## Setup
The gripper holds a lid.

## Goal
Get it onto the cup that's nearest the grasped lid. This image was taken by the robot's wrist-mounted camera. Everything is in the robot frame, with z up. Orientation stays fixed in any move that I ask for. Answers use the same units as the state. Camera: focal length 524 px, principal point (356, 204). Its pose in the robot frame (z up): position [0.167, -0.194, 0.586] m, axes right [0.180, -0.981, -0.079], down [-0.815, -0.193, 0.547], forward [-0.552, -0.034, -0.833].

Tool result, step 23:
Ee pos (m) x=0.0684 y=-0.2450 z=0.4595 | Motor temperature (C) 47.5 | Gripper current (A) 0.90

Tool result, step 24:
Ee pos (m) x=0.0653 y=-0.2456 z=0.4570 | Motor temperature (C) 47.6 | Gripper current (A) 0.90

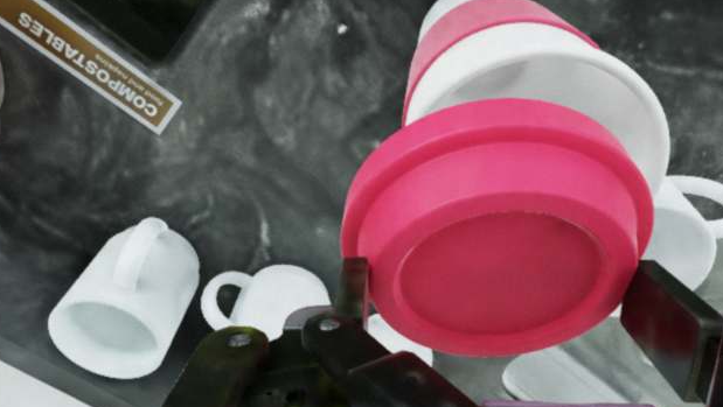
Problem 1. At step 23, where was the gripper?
x=0.0684 y=-0.2450 z=0.4595

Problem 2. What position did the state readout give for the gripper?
x=0.0653 y=-0.2456 z=0.4570

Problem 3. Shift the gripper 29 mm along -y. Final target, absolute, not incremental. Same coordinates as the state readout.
x=0.0653 y=-0.2746 z=0.4570

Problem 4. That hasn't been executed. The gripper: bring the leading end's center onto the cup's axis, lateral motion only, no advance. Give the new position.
x=0.0781 y=-0.2579 z=0.4570
